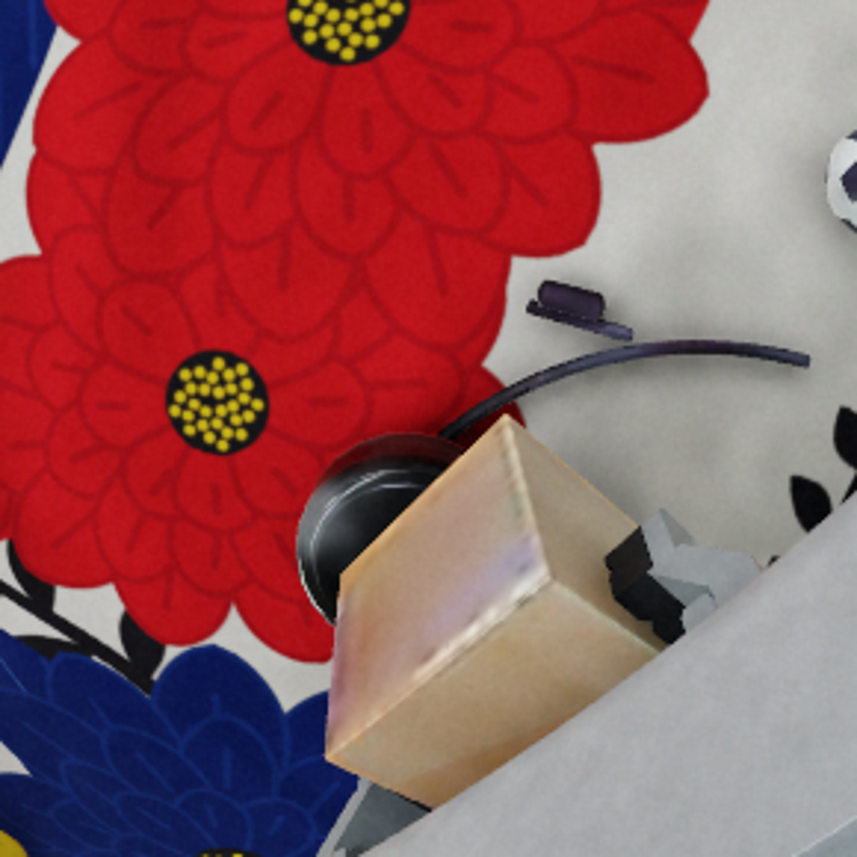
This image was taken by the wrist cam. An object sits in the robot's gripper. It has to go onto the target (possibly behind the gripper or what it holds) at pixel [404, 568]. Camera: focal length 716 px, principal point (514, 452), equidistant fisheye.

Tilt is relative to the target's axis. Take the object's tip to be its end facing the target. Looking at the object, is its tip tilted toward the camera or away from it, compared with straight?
toward
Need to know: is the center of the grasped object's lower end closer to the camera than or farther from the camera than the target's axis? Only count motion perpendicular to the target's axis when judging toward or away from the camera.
Closer
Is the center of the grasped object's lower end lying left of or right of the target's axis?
Right
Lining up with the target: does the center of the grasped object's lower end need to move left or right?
Left
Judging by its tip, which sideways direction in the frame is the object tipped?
Left
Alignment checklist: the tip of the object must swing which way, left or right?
right
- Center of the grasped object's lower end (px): (506, 562)
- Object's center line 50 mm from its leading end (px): (537, 716)
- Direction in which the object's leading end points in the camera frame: [-0.13, -0.48, 0.87]
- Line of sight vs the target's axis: 30 degrees
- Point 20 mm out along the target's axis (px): (401, 609)
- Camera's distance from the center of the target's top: 19.3 cm
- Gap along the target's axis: 12 mm
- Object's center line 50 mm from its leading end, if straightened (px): (529, 691)
